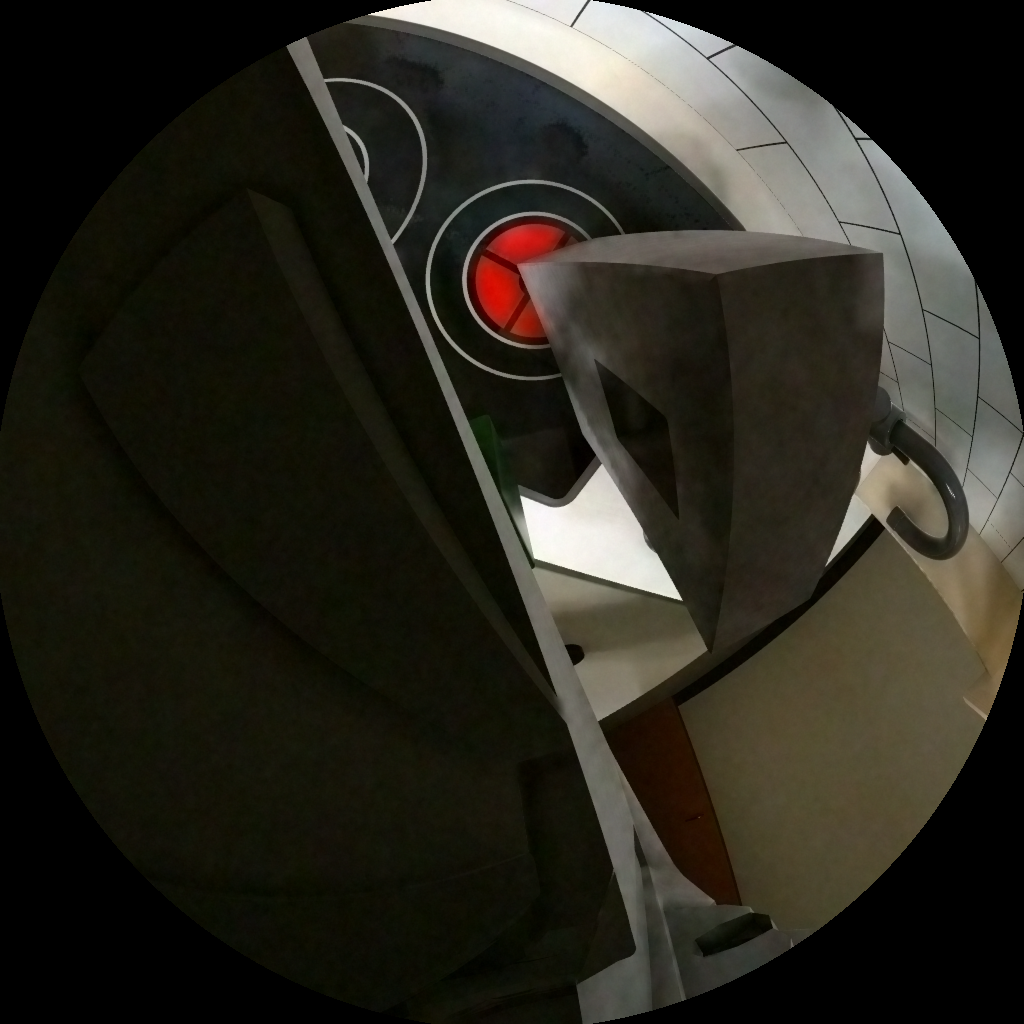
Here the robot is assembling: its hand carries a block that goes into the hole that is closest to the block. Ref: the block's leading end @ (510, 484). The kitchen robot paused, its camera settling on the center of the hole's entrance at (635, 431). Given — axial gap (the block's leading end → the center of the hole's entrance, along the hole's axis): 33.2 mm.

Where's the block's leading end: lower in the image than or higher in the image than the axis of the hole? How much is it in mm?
lower, 0.2 mm
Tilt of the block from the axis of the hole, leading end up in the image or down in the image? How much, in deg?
down, 4°
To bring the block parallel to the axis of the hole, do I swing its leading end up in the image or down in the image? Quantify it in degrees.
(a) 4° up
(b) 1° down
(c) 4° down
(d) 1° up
a
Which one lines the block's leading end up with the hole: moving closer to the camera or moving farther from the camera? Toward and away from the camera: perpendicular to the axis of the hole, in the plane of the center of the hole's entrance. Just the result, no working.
closer
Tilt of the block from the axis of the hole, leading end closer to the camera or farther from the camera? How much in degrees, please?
farther, 1°
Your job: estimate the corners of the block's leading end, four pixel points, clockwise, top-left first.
(488, 411), (517, 480), (537, 569), (500, 489)
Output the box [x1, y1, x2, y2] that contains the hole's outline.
[593, 357, 679, 521]
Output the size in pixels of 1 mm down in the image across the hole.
4.2
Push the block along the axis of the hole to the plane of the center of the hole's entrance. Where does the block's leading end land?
(628, 434)
